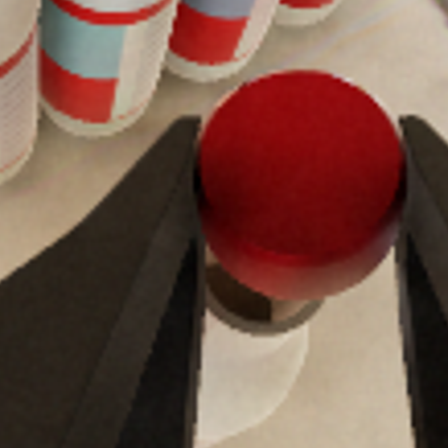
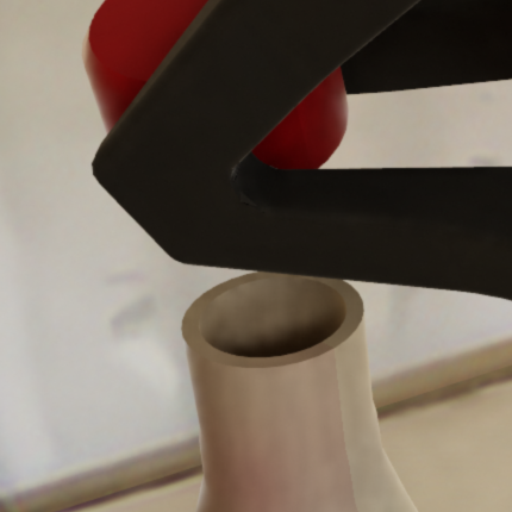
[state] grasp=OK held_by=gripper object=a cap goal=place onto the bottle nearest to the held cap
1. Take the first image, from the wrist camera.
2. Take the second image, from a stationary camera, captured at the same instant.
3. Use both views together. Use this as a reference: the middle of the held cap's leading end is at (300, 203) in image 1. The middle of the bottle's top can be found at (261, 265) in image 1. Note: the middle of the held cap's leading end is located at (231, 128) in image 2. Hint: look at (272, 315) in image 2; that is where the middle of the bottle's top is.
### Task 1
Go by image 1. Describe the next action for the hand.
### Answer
Swing the cap's rear end 15° to the right, pivoting on its leading end. Move the cap 1.5 mm toward the bottom of the picture. Then guide it straight on.

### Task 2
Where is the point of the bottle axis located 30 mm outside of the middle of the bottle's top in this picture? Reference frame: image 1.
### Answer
(315, 198)

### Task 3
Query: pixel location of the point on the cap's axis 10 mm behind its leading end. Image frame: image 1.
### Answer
(300, 174)

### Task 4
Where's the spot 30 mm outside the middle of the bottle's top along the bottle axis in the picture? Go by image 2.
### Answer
(237, 70)

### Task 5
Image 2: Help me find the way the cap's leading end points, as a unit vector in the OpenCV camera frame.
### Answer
[0.13, 0.68, 0.72]

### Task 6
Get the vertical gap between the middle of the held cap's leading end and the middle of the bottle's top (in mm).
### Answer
23.5 mm

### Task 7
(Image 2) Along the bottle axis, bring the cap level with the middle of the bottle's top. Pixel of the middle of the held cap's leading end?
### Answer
(259, 315)

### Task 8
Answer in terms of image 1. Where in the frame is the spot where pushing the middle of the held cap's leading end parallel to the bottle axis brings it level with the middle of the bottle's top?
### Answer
(260, 255)

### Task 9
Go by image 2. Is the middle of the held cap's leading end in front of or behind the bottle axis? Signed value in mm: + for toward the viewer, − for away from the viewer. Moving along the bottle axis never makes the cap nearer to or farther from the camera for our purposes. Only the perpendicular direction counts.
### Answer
-0.4

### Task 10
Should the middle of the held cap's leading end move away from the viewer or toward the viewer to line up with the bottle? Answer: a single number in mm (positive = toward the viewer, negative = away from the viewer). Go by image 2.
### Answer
+0.4
